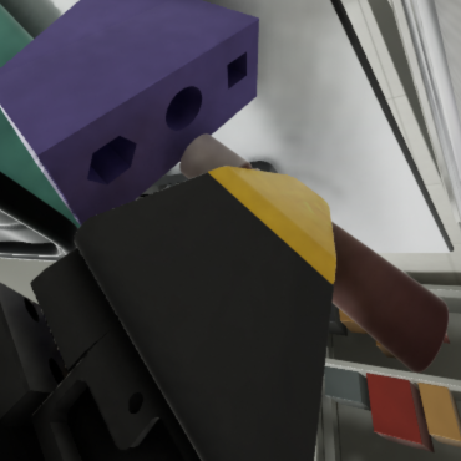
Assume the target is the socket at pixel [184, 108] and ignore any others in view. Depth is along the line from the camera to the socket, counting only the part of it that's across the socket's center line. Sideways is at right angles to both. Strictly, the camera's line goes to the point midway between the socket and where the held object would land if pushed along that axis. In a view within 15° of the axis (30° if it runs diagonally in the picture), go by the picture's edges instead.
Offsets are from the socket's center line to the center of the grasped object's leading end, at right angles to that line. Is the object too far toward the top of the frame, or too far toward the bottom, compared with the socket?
Too far toward the bottom

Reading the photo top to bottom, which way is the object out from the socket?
Toward the bottom

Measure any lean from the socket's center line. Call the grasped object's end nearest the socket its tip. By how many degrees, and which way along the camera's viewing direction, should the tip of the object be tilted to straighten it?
4° away from the camera

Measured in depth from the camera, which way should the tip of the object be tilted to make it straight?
Away from the camera

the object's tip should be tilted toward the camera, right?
no

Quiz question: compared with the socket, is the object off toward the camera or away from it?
Away from it

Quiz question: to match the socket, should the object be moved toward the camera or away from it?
Toward it
